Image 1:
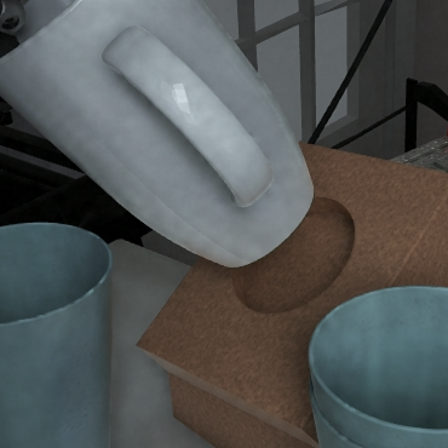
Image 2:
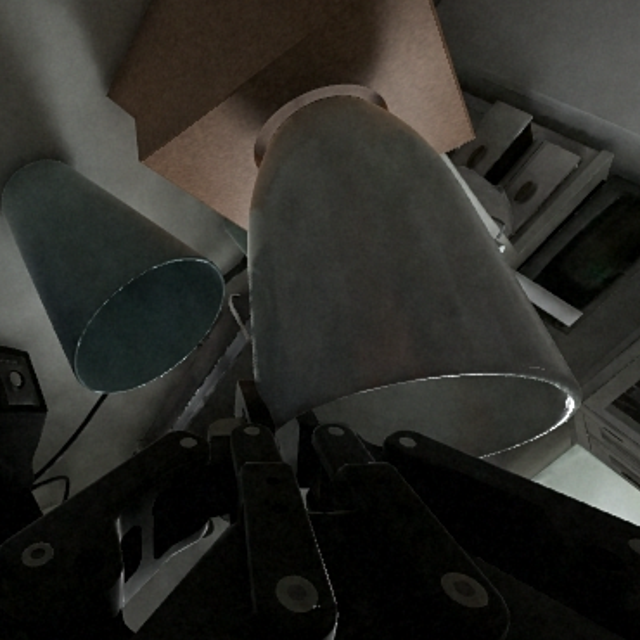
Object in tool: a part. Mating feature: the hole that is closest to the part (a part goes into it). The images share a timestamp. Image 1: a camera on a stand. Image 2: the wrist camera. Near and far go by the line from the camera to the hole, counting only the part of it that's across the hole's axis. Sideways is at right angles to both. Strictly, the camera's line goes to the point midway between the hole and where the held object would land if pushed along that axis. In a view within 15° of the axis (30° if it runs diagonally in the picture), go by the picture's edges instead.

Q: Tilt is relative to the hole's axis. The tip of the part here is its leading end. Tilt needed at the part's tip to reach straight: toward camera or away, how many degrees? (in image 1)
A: Away, 13°
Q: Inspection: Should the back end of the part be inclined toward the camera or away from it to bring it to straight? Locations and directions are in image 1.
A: The back end should be inclined 13° toward the camera.
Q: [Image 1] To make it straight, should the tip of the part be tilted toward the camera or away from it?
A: The tip should be tilted 13° away from the camera.
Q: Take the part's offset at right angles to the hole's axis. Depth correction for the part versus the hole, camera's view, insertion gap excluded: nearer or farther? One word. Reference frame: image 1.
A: nearer
